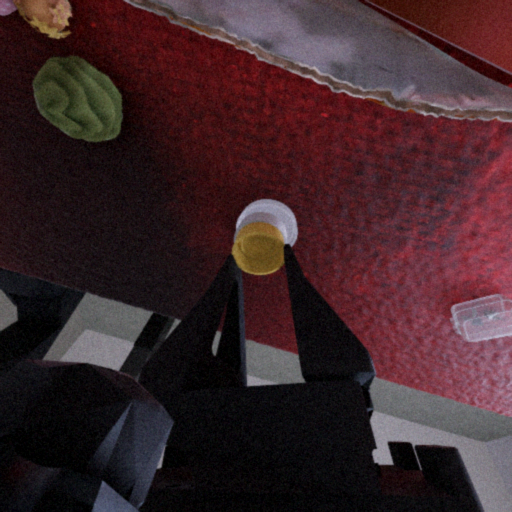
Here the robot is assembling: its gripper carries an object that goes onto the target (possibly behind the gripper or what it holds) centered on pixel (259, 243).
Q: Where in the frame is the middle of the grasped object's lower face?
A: (259, 241)

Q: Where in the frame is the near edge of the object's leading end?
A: (264, 221)

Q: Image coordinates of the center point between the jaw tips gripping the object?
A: (260, 255)

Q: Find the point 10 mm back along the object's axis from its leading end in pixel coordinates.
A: (259, 251)

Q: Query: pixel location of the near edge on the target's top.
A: (265, 220)

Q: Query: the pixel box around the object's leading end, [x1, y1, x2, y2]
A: [235, 221, 283, 260]

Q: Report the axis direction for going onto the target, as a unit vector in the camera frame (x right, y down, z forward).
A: [0.15, -0.61, 0.77]

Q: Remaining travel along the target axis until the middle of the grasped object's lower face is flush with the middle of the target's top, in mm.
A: 4.8 mm

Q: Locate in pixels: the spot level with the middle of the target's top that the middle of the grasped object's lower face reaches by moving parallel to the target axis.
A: (260, 237)

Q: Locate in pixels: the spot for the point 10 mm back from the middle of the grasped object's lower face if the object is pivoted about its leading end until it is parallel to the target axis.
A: (257, 251)

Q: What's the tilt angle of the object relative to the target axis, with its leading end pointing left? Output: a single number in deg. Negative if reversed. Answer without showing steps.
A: 6

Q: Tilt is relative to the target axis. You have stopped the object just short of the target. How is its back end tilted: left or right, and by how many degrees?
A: Right, 6°

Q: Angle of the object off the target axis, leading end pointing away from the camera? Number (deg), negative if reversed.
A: 0

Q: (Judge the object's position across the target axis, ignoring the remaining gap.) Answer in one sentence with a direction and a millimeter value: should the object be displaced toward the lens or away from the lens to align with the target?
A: It should be displaced 5.0 mm away from the lens.

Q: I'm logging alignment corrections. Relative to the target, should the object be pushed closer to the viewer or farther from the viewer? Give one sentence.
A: It should be pushed farther from the viewer.

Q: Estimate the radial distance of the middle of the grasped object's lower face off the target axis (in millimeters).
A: 5.0 mm
